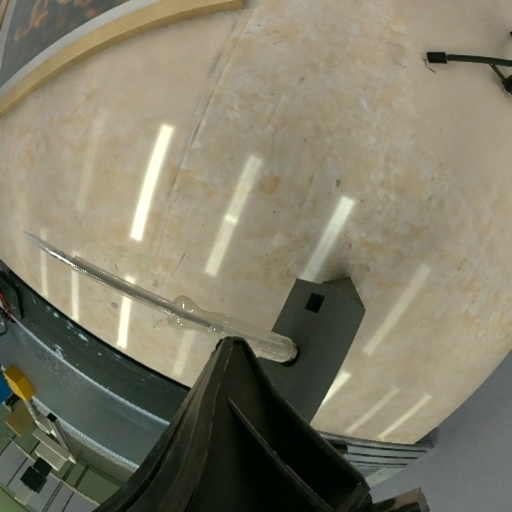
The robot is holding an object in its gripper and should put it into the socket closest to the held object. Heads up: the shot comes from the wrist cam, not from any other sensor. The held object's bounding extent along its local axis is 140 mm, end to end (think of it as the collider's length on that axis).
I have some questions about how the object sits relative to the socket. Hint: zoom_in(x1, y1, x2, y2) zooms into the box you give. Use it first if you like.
zoom_in(210, 280, 320, 390)
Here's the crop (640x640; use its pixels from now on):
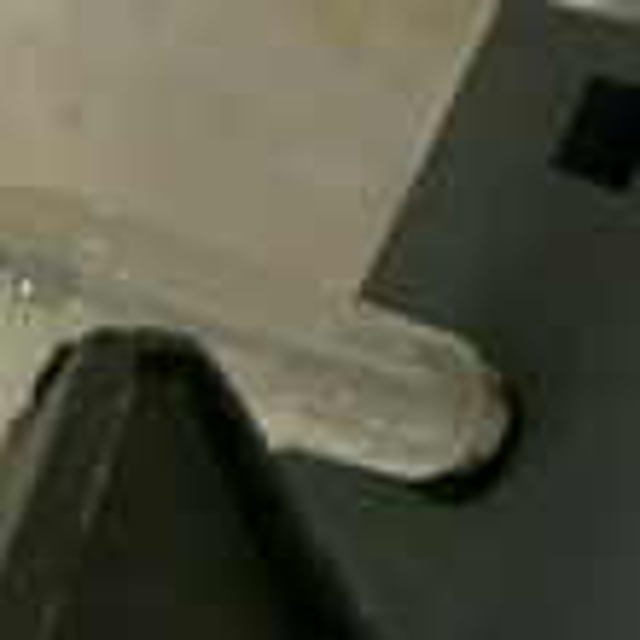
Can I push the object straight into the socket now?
No. Shift the object 1.8 mm down in the image and 4.1 mm away from the camera. Then slide it straight in.
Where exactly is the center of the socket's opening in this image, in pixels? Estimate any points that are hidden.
(462, 434)
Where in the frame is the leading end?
(464, 416)
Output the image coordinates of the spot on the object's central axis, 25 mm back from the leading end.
(291, 362)
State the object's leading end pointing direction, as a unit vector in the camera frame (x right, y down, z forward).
[0.69, 0.45, 0.56]
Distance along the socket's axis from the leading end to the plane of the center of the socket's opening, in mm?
5.6 mm
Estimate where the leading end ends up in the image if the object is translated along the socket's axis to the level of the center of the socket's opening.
(497, 428)
